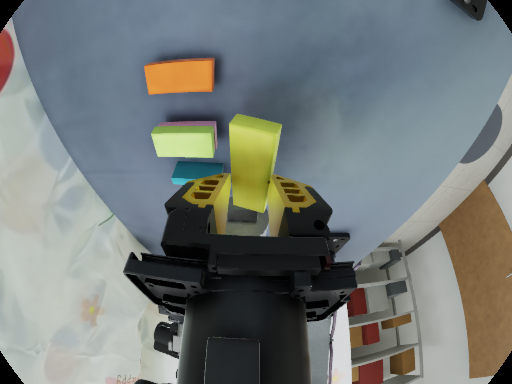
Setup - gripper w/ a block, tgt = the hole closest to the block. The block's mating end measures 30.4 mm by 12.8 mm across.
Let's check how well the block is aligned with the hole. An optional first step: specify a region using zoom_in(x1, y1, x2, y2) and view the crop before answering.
zoom_in(170, 100, 330, 260)
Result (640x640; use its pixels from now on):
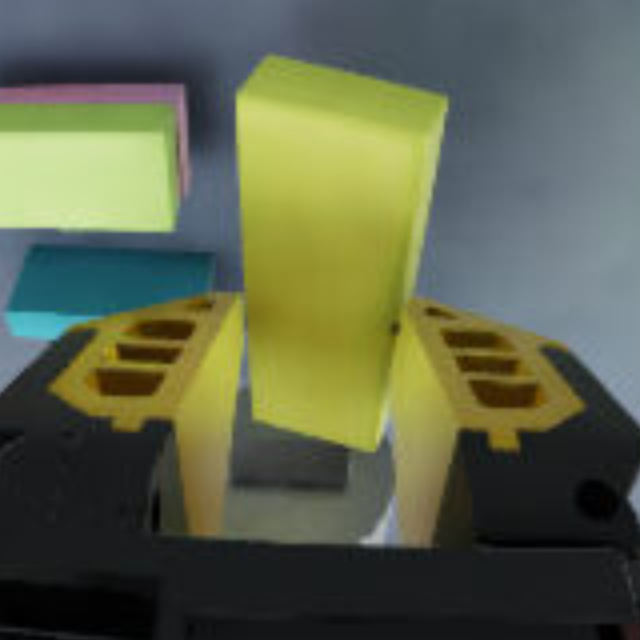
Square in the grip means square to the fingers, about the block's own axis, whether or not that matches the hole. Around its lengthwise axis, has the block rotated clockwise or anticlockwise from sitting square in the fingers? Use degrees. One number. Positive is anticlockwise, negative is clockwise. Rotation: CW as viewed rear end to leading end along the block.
-17
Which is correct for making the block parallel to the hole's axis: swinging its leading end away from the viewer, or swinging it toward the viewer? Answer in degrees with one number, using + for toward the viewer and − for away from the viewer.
4
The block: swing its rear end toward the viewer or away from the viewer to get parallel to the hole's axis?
Away
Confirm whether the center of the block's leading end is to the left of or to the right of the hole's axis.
Right
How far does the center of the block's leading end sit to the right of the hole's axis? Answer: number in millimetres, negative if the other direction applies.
8
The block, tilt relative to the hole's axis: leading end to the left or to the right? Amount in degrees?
1° right
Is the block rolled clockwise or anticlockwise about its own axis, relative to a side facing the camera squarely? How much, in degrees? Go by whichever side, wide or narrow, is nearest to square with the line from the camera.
16° clockwise
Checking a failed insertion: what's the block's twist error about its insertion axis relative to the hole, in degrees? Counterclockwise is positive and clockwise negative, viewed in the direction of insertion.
-16°
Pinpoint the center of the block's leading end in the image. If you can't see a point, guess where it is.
x=321, y=417
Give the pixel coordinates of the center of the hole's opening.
x=286, y=465
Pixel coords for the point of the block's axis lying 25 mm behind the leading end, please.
x=325, y=356
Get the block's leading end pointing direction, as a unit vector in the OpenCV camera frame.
[-0.06, 0.57, 0.82]
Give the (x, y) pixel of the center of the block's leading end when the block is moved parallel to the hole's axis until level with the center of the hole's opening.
x=317, y=466
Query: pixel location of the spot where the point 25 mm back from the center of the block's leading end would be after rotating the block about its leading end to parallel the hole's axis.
x=327, y=350
